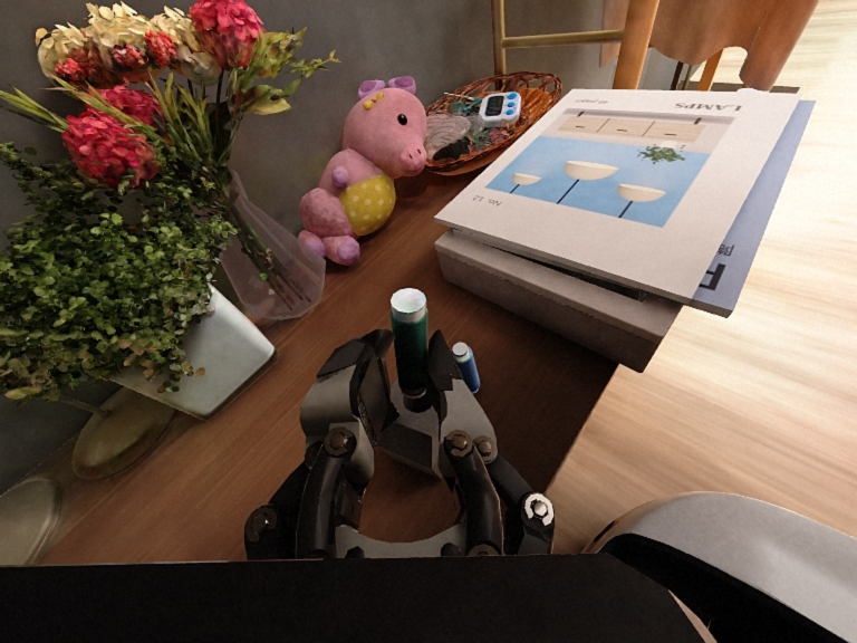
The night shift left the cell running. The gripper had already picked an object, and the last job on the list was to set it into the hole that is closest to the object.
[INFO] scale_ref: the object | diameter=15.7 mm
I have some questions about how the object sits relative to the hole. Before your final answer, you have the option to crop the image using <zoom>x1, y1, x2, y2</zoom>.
<zoom>330, 280, 520, 470</zoom>
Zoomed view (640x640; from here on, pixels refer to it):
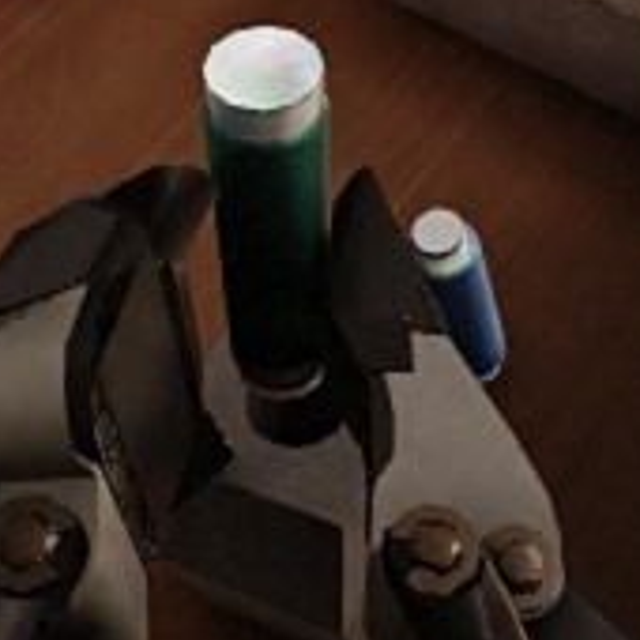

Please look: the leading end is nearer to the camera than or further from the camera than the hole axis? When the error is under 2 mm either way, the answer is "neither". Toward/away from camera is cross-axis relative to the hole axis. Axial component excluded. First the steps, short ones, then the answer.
Leading end at (281, 364), hole at (296, 403)
Gap along the axis ≈ 27.0 mm
Pushed straight in, it lands at (285, 461)
Its miss has a component of 57.1 px nearer to the camera
Scale that way ≈ 4.55 px/mm
Offset = 57.1 / 4.55 = 12.5 mm
Answer: Nearer

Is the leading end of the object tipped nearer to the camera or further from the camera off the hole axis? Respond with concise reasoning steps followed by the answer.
If it were straight, the object would be seen about 39° from end-on
It's seen about 31° from end-on
Its back end leans 39 - 31 = 8° nearer to the camera, so its leading end points further from the camera
Answer: Further

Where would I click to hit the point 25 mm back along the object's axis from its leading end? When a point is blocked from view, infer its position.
(275, 275)

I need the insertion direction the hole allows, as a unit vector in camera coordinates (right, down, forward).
[0.00, 0.78, 0.63]

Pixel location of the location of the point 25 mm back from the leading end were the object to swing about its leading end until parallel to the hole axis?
(275, 256)

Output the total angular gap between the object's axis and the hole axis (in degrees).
8 degrees
